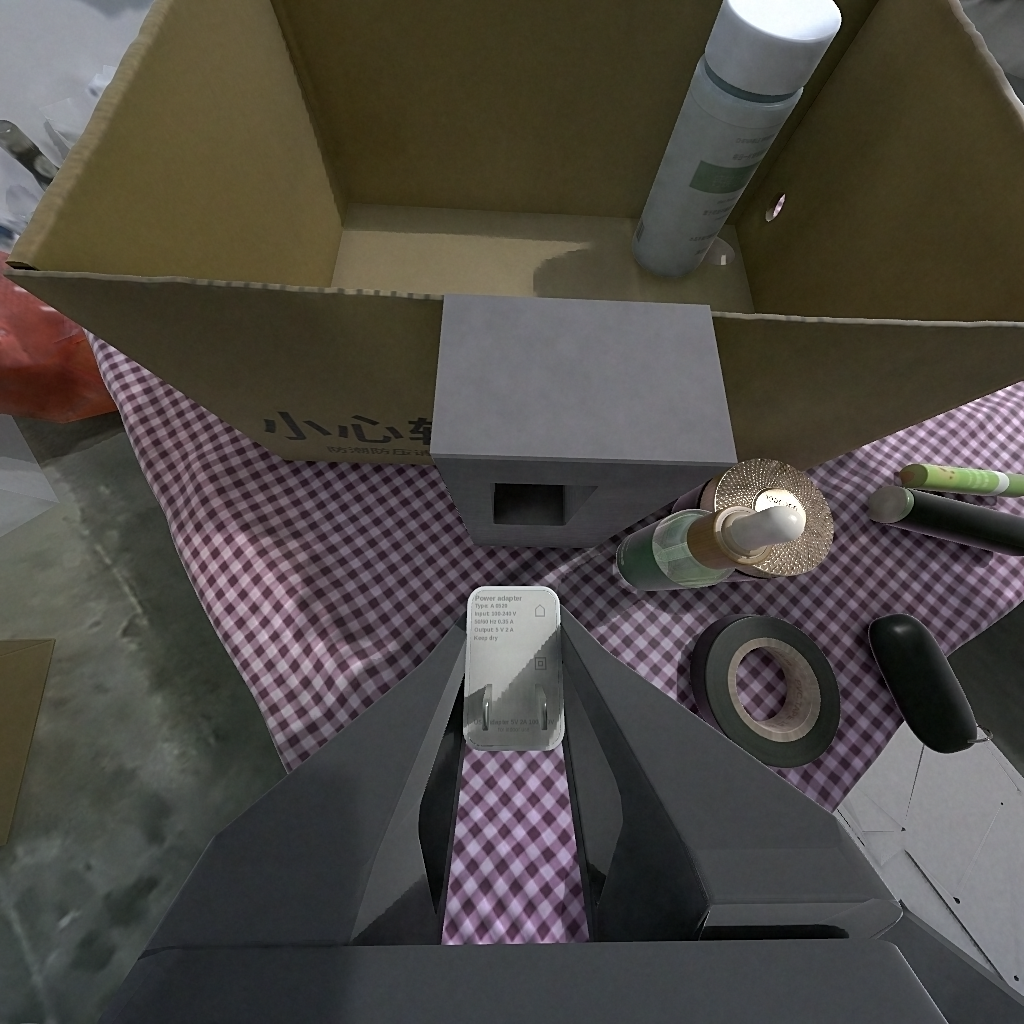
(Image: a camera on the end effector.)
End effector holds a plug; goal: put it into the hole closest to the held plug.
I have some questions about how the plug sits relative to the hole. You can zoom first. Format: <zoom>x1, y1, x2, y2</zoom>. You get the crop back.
<zoom>410, 360, 800, 750</zoom>
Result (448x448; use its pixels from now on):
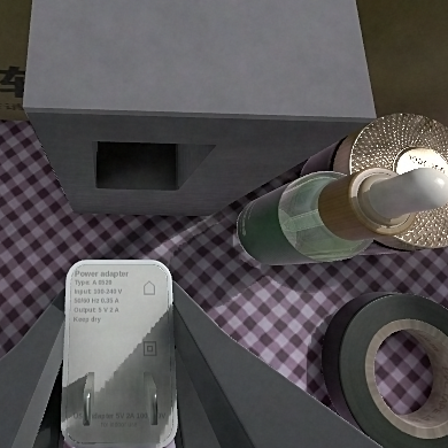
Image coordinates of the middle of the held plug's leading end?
(117, 263)
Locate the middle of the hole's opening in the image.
(143, 171)
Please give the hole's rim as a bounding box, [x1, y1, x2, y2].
[91, 141, 216, 190]
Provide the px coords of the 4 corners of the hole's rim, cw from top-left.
(91, 141), (216, 144), (177, 190), (95, 188)
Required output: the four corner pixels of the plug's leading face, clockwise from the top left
(72, 259), (165, 259), (148, 266), (84, 266)
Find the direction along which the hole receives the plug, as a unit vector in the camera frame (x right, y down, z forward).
[0.02, -0.96, 0.26]
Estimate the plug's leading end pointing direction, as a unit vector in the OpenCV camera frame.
[0.00, -0.96, 0.28]
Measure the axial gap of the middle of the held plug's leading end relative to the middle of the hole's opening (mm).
24 mm
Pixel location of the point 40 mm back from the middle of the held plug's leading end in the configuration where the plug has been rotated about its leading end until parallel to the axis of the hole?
(115, 413)
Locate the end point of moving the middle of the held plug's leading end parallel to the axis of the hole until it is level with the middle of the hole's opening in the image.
(119, 185)
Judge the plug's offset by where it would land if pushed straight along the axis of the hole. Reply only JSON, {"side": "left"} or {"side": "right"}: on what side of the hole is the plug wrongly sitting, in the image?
{"side": "left"}
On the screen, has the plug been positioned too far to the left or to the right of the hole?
It has been positioned too far to the left.
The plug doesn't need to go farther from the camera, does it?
No, it doesn't.
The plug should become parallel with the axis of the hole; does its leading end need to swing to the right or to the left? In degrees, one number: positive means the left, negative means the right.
-1
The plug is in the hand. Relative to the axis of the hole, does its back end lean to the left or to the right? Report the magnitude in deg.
Right, 1 degree
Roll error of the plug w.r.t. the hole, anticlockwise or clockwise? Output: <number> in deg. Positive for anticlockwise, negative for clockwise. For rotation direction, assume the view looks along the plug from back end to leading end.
1
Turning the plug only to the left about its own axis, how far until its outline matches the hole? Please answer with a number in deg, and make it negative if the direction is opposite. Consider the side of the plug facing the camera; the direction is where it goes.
-1
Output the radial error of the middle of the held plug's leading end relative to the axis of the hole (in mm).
19 mm
